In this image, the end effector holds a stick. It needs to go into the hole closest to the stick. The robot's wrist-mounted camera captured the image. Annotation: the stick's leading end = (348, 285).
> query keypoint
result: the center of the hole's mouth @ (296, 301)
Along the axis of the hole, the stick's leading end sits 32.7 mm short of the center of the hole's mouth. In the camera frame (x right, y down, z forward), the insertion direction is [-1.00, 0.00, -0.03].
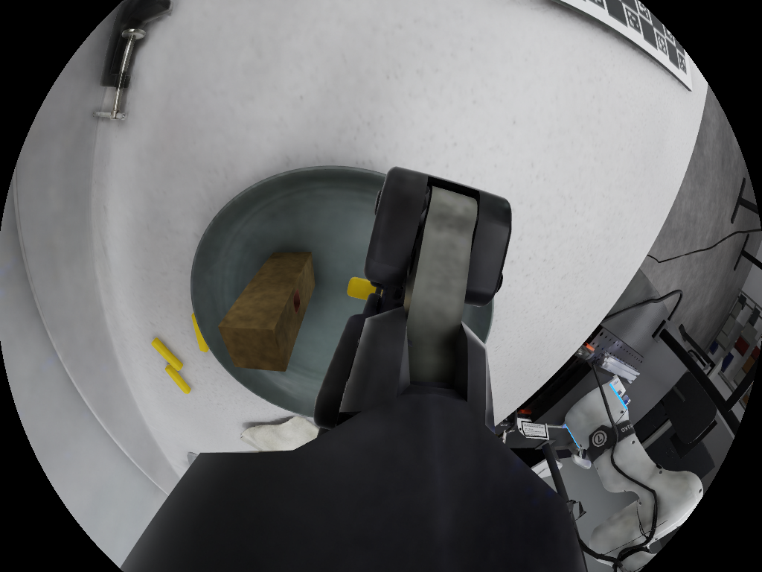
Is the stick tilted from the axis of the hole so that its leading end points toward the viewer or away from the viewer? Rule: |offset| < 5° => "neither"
neither

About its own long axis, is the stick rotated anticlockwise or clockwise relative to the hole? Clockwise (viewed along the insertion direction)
Clockwise

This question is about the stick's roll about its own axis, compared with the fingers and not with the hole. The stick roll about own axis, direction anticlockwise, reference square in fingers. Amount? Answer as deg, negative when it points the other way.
-11

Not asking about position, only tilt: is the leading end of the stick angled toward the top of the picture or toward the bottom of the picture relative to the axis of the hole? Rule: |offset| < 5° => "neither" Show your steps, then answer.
Leading end at (348, 285)
10 mm back along its center line: (365, 289)
If it were straight, that would be at (365, 285)
The difference has a component of 3.7 px toward the bottom of the picture
At about 1.7 px/mm, that's 3.7 / 1.7 = 2.2 mm
Its back end leans asin(2.2 / 10) = 13° that way, so its leading end points toward the top of the picture
Answer: Up

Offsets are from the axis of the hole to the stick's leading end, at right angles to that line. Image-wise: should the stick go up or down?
Down
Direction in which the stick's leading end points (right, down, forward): [-0.97, -0.22, -0.04]
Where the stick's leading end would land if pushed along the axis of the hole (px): (295, 285)
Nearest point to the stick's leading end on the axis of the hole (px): (349, 301)
